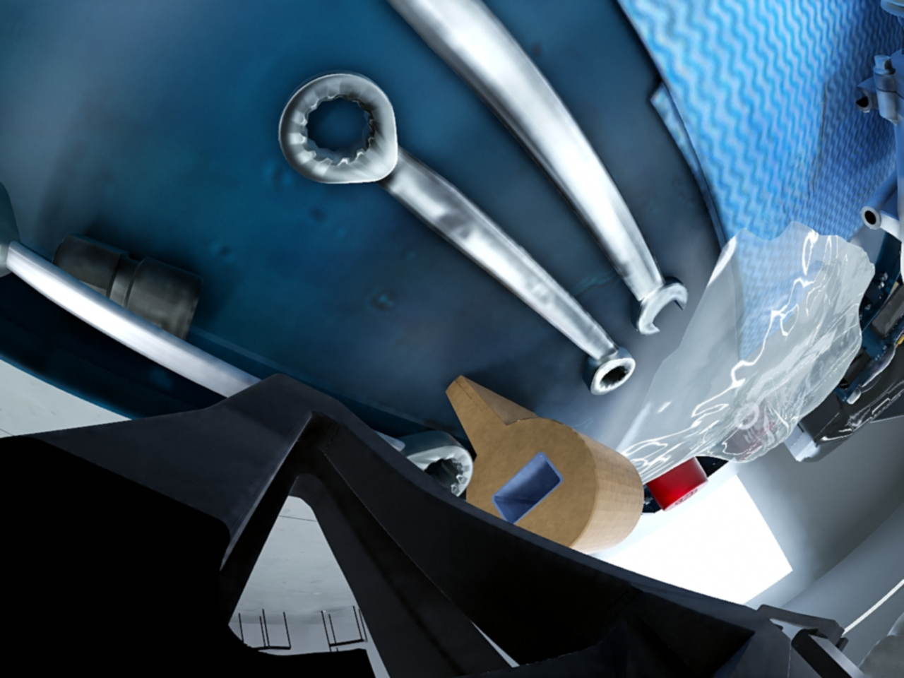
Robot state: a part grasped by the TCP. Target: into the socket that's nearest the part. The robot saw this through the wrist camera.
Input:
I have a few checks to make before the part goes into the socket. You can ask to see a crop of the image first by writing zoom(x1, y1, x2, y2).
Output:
zoom(390, 390, 590, 590)
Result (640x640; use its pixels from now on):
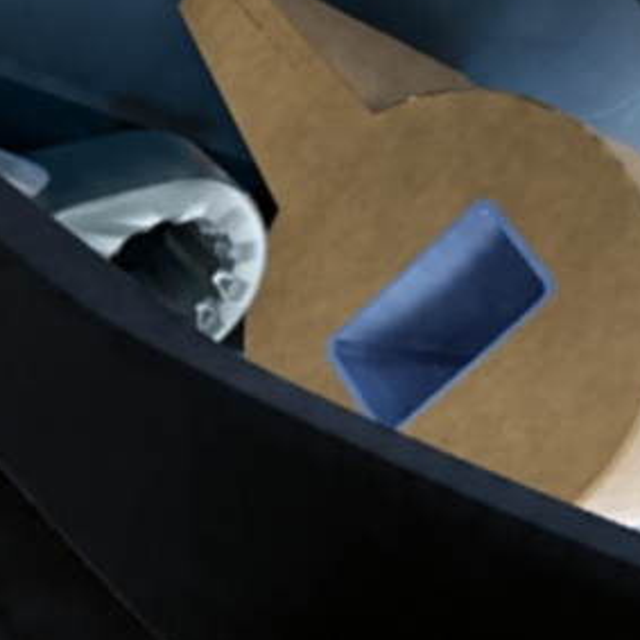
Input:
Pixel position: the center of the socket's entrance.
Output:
[434, 320]
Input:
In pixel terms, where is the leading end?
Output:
[223, 282]
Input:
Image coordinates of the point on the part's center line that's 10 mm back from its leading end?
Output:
[123, 250]
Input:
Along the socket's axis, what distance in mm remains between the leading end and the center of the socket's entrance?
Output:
24.1 mm
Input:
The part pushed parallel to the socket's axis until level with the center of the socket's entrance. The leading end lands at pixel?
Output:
[390, 314]
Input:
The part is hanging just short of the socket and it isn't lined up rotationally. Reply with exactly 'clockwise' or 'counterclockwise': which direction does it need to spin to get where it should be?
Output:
clockwise
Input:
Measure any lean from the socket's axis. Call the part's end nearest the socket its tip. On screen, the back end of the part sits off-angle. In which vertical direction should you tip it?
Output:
Down
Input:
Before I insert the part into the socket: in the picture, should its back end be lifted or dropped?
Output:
Dropped
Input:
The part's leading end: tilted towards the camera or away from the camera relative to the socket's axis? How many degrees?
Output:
8.2° towards
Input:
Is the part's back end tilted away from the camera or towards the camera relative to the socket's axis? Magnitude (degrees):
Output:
8.2° away
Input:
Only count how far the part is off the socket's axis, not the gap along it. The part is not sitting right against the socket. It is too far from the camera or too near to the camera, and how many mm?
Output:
Too far from the camera, by 4.6 mm.
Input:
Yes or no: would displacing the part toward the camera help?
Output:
Yes
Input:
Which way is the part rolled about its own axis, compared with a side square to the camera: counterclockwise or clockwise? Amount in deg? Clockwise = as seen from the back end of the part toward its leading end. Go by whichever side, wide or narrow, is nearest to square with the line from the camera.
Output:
20.6° clockwise
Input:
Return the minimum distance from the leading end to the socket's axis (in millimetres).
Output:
4.6
